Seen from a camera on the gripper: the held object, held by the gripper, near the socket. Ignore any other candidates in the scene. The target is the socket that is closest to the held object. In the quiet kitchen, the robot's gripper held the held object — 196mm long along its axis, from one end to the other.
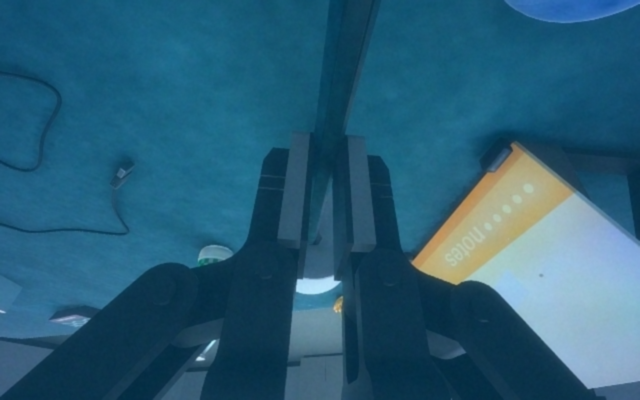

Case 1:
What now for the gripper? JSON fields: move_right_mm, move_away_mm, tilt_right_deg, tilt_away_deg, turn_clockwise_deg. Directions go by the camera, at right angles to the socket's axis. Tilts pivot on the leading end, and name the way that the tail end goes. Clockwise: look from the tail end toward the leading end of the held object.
{"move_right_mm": 2.5, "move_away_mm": 1.8, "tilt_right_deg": -1, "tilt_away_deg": 13, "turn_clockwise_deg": 0}
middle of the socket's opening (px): [313, 237]
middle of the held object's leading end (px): [308, 238]
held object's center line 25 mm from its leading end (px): [311, 225]
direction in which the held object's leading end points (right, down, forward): [-0.08, 0.37, 0.92]
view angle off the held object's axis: 15.5°
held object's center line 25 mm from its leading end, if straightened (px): [311, 215]
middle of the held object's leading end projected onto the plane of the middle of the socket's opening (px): [308, 239]
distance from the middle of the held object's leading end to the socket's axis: 3 mm
